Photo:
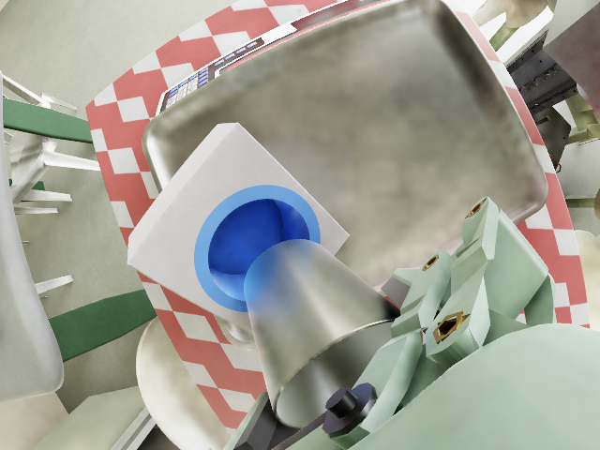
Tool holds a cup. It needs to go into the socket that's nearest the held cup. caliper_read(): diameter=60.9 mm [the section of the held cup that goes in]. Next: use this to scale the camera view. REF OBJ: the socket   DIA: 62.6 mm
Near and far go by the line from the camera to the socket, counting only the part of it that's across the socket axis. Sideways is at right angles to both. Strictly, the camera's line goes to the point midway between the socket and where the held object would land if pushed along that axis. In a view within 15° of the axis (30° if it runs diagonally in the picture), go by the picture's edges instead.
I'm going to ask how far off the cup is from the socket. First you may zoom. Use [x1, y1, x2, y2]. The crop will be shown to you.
[160, 140, 450, 430]
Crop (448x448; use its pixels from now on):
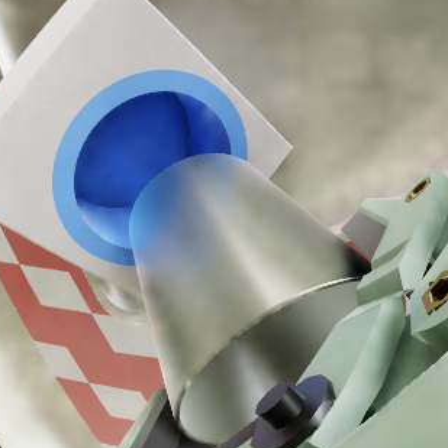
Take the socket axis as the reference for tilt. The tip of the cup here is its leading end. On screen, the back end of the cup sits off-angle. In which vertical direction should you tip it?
Up
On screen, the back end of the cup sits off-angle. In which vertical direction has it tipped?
Down
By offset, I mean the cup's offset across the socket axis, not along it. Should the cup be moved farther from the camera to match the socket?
No
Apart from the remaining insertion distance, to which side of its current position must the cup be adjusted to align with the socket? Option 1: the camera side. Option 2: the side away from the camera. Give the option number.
1
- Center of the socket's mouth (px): (157, 175)
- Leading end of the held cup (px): (200, 217)
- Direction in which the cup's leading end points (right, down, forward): [-0.37, -0.41, 0.83]
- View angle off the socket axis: 32°
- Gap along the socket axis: 11 mm
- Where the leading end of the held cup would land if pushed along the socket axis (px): (187, 204)
